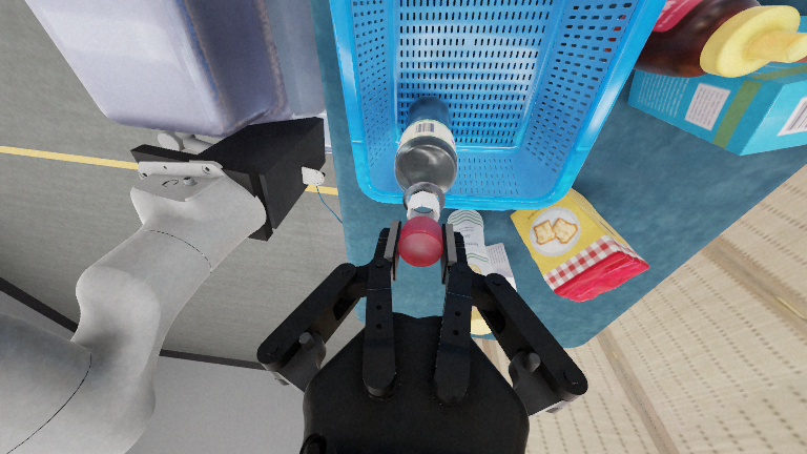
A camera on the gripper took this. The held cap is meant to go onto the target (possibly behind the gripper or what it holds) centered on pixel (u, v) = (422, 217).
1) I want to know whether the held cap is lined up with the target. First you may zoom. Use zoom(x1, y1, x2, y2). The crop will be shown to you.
zoom(360, 170, 470, 280)
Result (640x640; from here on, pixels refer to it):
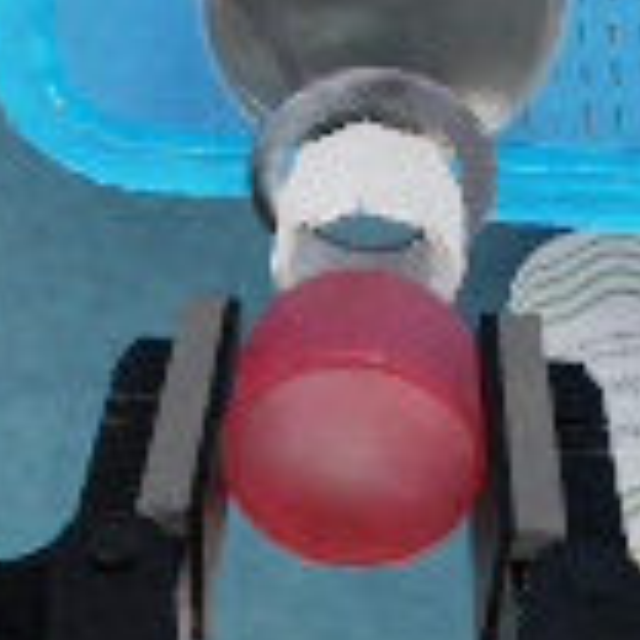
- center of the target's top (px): (366, 278)
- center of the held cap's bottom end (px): (358, 375)
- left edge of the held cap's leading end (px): (240, 367)
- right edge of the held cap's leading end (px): (478, 382)
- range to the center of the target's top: 18.1 cm
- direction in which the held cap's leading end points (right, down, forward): [0.10, -0.47, 0.88]
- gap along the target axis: 10 mm
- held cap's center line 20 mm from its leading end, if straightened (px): (351, 494)
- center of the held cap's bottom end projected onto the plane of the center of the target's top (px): (361, 323)

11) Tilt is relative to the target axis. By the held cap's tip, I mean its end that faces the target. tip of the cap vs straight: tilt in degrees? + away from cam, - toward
+12.8°

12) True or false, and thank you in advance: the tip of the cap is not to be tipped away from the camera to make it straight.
True

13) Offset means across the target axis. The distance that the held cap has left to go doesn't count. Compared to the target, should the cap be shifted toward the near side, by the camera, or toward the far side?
Toward the near side, 7 mm.

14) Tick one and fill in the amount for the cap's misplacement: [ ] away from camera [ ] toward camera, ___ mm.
Away from camera, 7 mm

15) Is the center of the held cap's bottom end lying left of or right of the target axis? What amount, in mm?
0 mm

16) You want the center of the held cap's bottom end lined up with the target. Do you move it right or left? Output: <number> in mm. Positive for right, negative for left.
0
